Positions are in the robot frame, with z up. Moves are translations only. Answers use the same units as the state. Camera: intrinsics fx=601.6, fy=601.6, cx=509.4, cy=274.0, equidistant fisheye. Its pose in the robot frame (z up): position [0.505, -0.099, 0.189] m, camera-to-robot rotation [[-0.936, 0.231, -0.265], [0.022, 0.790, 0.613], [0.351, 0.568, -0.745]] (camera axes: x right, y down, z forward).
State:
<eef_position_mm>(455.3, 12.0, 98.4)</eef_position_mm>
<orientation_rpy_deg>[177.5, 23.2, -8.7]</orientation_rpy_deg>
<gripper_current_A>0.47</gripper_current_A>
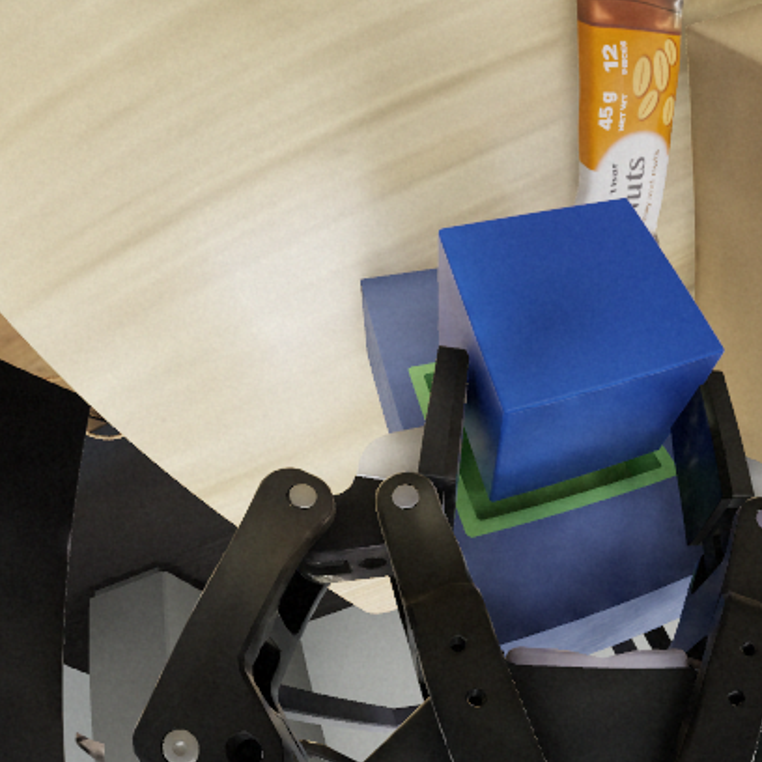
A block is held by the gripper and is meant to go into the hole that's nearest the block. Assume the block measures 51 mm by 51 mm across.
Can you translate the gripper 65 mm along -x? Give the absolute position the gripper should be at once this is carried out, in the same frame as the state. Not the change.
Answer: (390.3, 12.0, 98.4)
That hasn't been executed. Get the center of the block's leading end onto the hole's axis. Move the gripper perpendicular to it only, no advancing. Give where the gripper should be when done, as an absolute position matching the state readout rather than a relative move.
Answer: (456.5, 11.9, 97.5)
